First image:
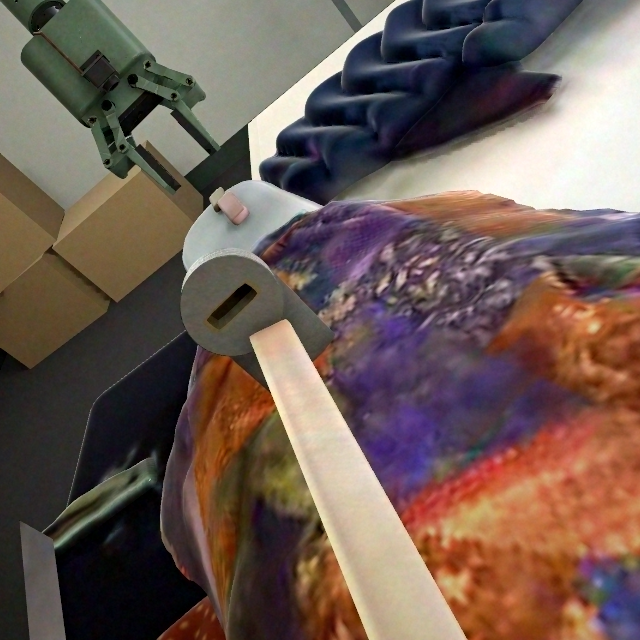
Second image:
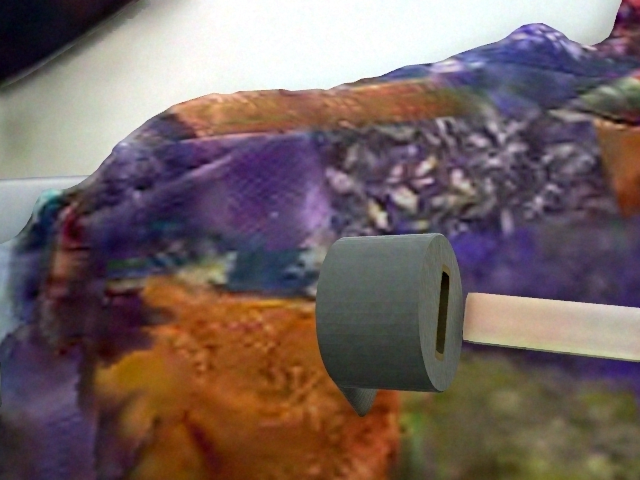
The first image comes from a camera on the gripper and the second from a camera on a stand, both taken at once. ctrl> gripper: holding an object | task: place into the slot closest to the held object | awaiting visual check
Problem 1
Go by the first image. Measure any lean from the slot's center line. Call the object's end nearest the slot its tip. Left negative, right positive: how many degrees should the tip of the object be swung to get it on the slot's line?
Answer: 5°

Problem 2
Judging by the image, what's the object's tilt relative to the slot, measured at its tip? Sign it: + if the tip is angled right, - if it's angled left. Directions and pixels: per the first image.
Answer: -5°

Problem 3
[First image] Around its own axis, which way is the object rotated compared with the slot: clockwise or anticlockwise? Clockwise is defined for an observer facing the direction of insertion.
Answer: Clockwise

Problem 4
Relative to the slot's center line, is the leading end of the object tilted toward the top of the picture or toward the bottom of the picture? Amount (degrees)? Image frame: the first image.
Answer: 9 degrees up

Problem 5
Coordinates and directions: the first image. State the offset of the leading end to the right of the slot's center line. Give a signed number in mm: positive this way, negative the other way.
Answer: +18

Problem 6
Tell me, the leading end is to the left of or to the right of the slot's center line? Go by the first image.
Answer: Right

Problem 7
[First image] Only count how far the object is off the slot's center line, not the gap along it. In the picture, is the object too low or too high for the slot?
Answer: It's too low in the picture.

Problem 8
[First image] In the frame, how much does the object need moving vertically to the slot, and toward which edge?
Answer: 11 mm, toward the top edge
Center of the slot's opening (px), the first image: [232, 306]
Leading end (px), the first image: [268, 328]
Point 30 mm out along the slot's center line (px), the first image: [234, 319]
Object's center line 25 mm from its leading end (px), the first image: [278, 348]
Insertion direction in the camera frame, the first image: [-0.16, -0.21, 0.97]
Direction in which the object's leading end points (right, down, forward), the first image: [-0.24, -0.36, 0.90]
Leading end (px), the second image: [463, 316]
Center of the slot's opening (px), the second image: [442, 312]
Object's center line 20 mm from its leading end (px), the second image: [523, 322]
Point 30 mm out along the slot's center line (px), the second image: [540, 312]
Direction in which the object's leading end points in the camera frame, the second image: [-0.95, -0.07, 0.30]
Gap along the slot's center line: 1 mm
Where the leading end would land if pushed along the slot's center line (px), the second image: [460, 316]
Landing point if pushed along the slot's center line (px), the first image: [268, 328]
